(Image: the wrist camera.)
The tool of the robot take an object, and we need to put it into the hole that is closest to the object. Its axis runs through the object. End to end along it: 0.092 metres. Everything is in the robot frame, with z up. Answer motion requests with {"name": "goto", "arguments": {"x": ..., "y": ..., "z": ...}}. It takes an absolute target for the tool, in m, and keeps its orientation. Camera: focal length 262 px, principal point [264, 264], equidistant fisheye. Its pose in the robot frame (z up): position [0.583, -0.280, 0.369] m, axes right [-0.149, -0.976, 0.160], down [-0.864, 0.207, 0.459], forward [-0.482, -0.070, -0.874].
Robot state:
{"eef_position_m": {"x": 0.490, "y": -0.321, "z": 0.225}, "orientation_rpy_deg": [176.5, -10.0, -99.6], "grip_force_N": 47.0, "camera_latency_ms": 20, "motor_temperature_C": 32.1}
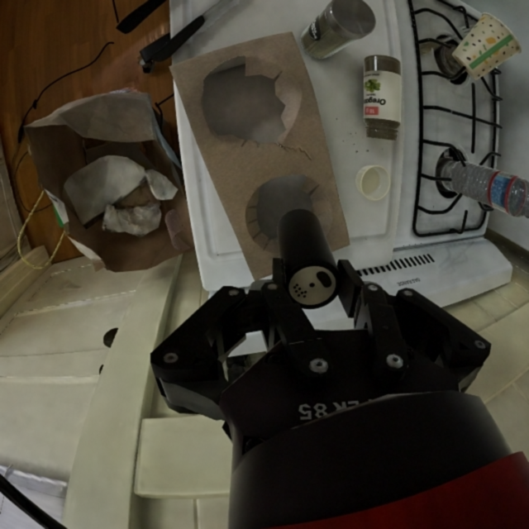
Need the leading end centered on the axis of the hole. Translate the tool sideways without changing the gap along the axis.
{"name": "goto", "arguments": {"x": 0.502, "y": -0.316, "z": 0.225}}
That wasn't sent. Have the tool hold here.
{"name": "goto", "arguments": {"x": 0.490, "y": -0.321, "z": 0.225}}
